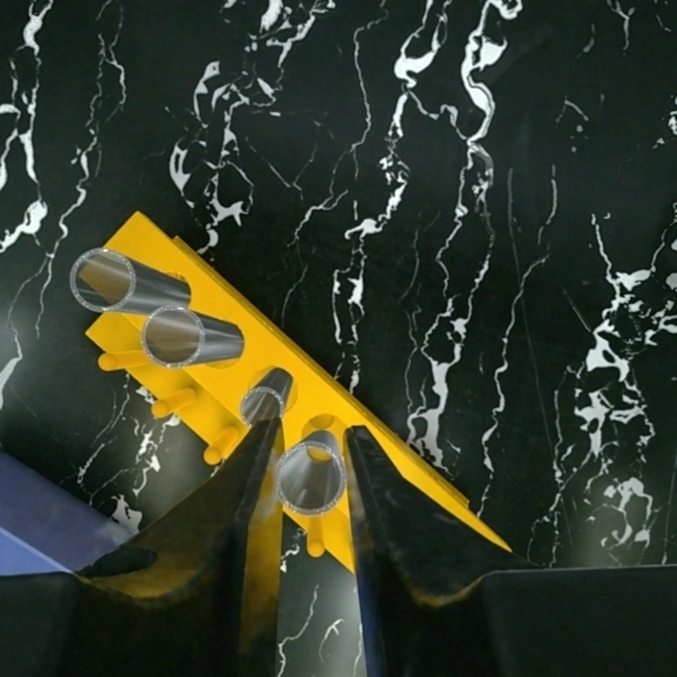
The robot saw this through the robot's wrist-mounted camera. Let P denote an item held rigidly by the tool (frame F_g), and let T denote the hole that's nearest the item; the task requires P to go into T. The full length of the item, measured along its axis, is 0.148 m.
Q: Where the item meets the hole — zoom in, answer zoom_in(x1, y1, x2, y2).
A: zoom_in(270, 380, 390, 500)
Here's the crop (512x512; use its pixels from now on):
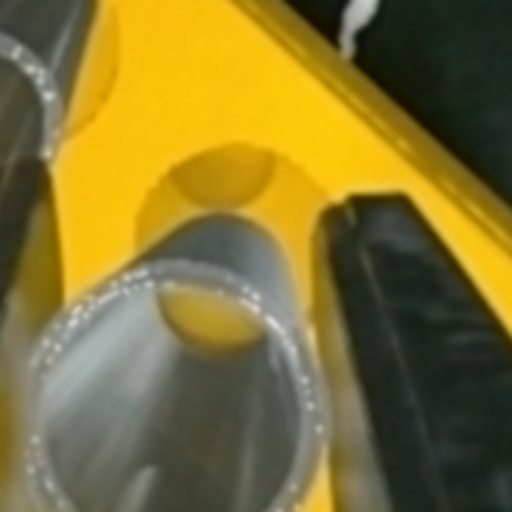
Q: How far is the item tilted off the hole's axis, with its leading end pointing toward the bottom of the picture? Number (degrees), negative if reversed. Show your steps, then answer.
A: Leading end at [221, 283]
50 mm back along its center line: [211, 310]
If it were straight, that would be at [233, 386]
The difference has a component of 75.7 px toward the top of the picture
At about 11.68 px/mm, that's 75.7 / 11.68 = 6.5 mm
Its back end leans asin(6.5 / 50) = 7° that way, so its leading end points toward the bottom of the picture
Answer: 7
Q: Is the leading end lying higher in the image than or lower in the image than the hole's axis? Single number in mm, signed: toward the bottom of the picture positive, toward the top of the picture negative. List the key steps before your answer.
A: Leading end at [221, 283], hole at [236, 250]
Gap along the axis ≈ 1.9 mm
Pushed straight in, it lands at [220, 280]
Its miss has a component of 29.9 px toward the bottom of the picture
Scale that way ≈ 9.51 px/mm
Offset = 29.9 / 9.51 = 3.1 mm
Answer: 3.1
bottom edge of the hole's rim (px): [236, 355]
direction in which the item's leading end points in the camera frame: [-0.01, 0.13, 0.99]
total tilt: 8°
